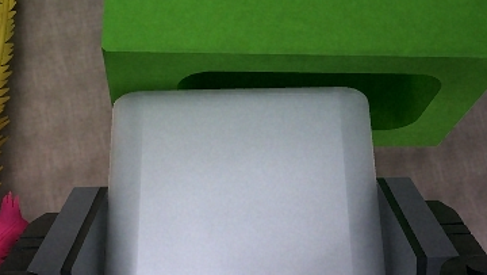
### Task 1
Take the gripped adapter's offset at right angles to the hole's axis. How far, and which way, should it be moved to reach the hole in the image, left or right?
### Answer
13 mm right
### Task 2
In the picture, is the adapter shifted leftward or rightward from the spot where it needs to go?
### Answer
It's shifted leftward.
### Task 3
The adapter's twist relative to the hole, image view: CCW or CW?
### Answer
CCW
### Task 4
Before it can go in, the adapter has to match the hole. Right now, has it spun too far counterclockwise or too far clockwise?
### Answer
counterclockwise
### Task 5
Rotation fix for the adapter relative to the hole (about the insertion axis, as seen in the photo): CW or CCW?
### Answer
CW
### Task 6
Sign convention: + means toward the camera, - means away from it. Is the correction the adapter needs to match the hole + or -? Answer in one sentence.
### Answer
The correction is +.
